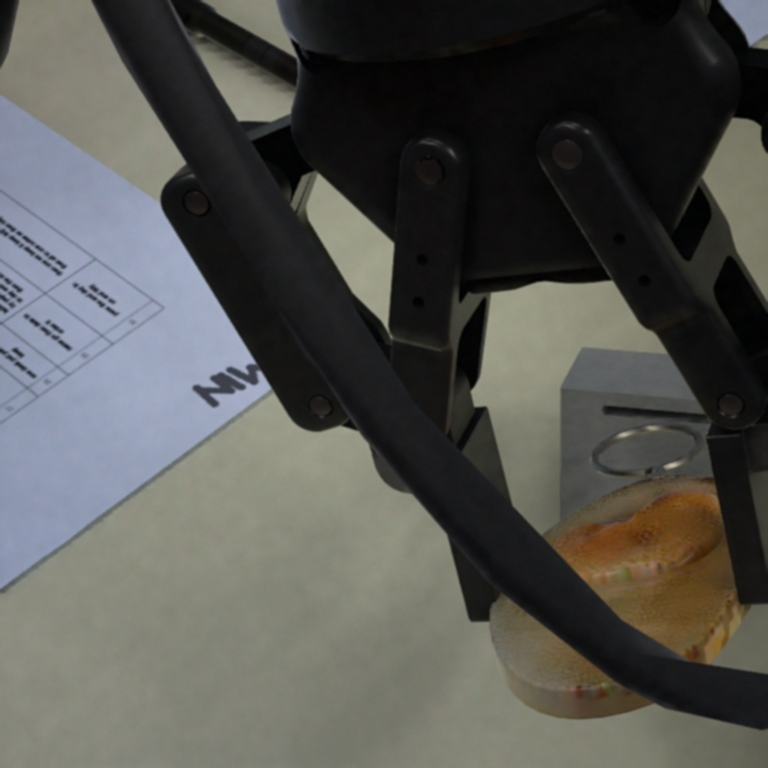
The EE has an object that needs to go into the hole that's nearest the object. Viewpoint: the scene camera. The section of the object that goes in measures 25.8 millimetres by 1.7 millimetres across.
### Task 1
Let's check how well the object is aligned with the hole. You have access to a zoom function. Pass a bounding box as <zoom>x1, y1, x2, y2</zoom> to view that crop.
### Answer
<zoom>498, 330, 768, 600</zoom>
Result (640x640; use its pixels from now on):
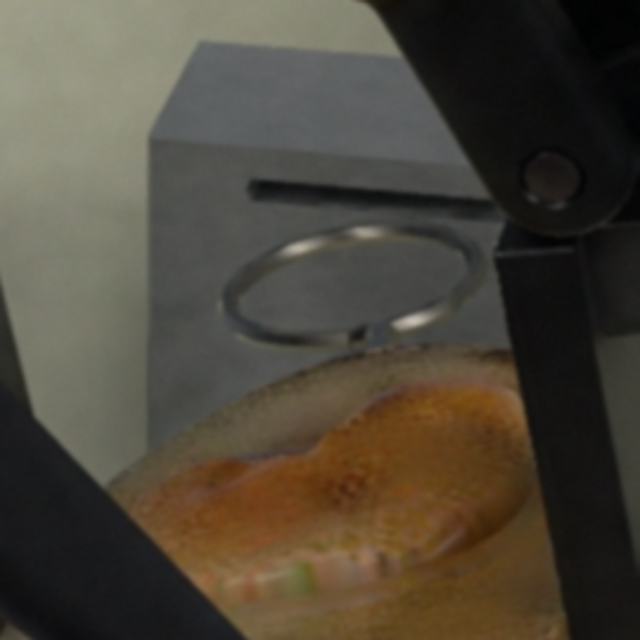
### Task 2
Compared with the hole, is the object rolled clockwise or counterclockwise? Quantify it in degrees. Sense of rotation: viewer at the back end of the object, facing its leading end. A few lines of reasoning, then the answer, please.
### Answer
Across its leading end, its midline runs from (316, 233) to (433, 222)
Matched to the hole, that would run from (315, 223) to (434, 233)
So it's rolled about 11° counterclockwise
So: counterclockwise, 11°
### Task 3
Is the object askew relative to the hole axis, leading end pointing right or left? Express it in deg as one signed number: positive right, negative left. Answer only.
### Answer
-1
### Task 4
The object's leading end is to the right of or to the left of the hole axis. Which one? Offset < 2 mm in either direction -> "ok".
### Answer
ok
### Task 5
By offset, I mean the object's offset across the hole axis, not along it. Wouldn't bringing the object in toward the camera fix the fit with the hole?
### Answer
No
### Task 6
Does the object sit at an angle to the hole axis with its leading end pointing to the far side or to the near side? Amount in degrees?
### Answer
near side, 1°
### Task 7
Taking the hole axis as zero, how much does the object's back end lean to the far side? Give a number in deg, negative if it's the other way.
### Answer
1
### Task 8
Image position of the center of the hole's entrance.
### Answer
(377, 201)
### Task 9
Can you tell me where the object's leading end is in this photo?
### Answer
(374, 228)
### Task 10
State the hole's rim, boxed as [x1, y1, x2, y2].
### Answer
[245, 177, 511, 224]
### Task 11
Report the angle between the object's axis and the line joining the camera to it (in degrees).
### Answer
27°
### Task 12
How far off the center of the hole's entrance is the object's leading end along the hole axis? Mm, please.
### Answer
13.1 mm
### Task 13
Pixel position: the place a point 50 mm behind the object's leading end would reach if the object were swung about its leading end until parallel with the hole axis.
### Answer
(278, 451)
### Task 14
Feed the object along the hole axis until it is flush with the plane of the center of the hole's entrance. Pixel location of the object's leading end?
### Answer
(397, 175)
